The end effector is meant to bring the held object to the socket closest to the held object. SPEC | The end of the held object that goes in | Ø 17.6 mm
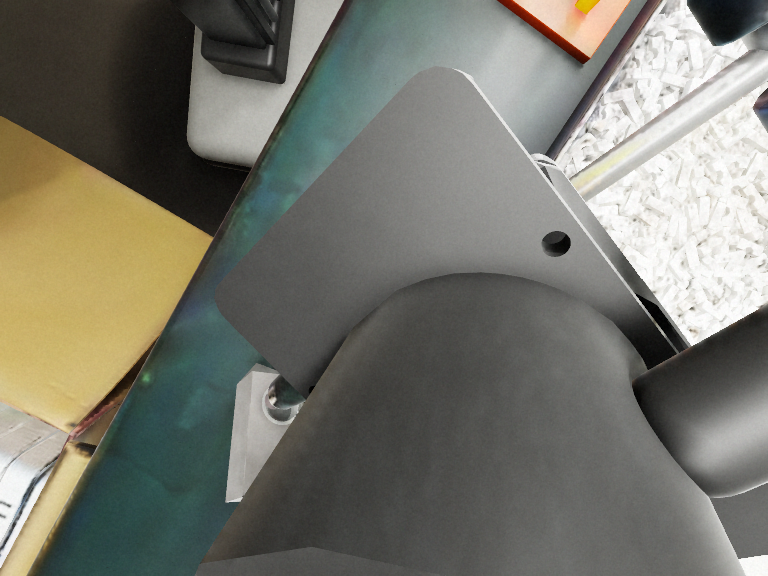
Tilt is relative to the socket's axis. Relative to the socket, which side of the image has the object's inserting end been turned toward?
Left

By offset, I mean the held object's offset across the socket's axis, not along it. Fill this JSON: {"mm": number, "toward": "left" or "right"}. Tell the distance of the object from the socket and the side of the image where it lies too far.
{"mm": 8, "toward": "left"}

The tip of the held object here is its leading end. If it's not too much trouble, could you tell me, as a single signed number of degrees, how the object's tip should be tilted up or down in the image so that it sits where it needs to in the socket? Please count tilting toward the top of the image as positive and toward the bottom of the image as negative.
+9.4°

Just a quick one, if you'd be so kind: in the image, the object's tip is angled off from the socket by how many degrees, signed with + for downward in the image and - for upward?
+9.4°

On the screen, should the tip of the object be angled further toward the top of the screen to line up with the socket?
Yes
